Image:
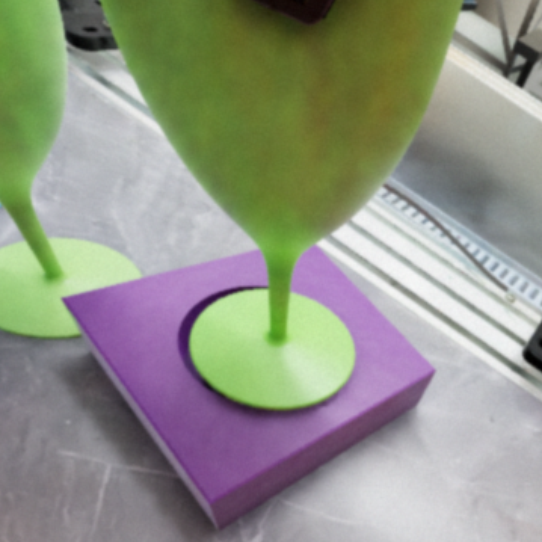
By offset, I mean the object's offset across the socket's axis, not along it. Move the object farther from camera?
Yes

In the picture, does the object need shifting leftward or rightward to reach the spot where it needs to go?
It needs shifting leftward.

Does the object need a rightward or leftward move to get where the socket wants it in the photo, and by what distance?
Leftward, 5.1 mm
